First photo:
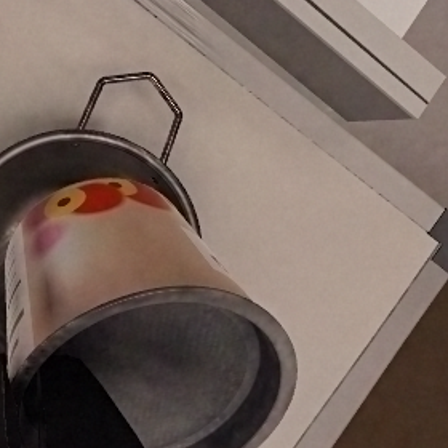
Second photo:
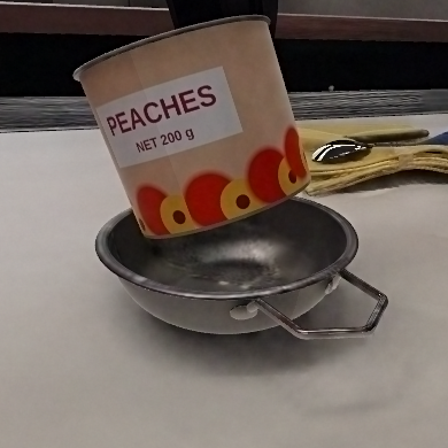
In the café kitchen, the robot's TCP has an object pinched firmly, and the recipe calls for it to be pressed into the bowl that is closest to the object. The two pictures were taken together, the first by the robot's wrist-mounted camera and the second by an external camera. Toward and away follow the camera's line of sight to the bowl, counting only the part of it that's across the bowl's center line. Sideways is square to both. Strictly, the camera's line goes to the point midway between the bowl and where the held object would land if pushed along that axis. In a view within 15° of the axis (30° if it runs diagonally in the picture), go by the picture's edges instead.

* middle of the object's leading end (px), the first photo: [98, 261]
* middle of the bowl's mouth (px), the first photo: [75, 261]
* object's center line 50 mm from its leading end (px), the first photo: [145, 388]
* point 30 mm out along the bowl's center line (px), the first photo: [88, 288]
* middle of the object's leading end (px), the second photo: [228, 204]
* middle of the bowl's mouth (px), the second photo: [230, 229]
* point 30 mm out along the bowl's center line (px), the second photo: [230, 154]
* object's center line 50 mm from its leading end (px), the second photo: [180, 64]
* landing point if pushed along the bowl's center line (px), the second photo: [228, 237]
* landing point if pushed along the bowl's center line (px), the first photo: [91, 251]
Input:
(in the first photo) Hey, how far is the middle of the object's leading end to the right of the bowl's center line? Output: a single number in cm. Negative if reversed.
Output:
0.70
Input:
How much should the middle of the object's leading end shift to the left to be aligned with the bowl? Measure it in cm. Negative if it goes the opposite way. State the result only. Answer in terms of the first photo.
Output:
0.70
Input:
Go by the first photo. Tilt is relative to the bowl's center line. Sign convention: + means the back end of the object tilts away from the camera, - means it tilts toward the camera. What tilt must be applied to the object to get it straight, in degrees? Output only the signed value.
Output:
-19
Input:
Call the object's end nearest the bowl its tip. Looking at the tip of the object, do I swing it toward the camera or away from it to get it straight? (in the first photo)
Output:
Away
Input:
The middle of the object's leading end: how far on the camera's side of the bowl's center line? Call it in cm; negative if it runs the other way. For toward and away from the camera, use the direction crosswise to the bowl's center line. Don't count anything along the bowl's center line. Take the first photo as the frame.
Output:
0.02
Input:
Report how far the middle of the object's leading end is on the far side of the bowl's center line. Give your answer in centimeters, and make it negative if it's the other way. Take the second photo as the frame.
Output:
-0.70
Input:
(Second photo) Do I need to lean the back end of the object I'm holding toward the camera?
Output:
Yes.
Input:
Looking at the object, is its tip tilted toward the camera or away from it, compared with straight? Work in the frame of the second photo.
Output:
toward
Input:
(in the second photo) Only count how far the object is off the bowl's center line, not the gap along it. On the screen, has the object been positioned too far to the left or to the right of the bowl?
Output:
It has been positioned too far to the left.
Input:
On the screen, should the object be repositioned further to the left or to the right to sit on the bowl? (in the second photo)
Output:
It should be repositioned further to the right.
